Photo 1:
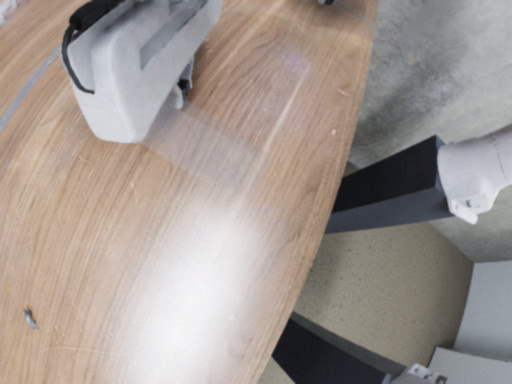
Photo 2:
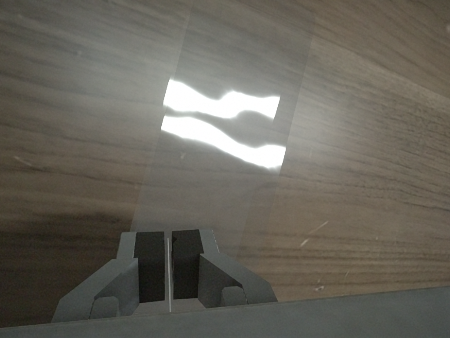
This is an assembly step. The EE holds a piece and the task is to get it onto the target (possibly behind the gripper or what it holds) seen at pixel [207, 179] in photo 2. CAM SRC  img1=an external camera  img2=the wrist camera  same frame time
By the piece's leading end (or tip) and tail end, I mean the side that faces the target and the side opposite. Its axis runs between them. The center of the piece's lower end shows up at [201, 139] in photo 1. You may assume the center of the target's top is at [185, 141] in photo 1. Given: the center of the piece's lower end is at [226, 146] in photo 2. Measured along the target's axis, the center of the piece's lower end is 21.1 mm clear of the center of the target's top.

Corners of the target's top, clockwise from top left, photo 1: [150, 93], [255, 153], [229, 199], [117, 132]
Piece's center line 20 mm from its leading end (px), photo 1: [204, 131]
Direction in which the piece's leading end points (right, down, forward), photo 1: [-0.35, 0.18, 0.92]
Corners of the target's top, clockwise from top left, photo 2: [186, 7], [295, 57], [224, 323], [106, 320]
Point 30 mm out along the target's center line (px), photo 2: [230, 191]
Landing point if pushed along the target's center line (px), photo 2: [210, 143]
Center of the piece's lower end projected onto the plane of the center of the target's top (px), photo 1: [200, 147]

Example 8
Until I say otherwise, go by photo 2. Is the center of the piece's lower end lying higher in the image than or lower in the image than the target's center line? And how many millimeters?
Higher, 17.9 mm

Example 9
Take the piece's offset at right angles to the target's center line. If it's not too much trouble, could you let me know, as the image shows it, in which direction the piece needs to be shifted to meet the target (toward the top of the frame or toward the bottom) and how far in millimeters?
Toward the bottom of the frame, 17.9 mm

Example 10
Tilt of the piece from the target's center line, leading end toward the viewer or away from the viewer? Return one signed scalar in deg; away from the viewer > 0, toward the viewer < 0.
+1.2

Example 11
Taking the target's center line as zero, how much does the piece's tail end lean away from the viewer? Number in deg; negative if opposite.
-1.2

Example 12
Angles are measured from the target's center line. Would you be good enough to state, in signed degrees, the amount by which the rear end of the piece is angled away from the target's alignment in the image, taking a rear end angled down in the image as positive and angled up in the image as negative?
-4.2°

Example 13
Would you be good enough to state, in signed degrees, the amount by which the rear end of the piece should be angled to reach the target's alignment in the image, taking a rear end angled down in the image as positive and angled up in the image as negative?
+4.2°

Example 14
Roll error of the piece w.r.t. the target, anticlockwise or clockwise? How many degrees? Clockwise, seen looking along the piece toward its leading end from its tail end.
Clockwise, 0.7°

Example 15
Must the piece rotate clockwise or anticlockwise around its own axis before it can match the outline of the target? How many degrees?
Anticlockwise, 0.7°

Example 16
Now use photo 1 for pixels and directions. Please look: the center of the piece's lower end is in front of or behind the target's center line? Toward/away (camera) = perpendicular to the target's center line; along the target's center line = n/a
In front

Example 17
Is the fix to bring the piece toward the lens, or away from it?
Away from the lens, 5.6 mm.
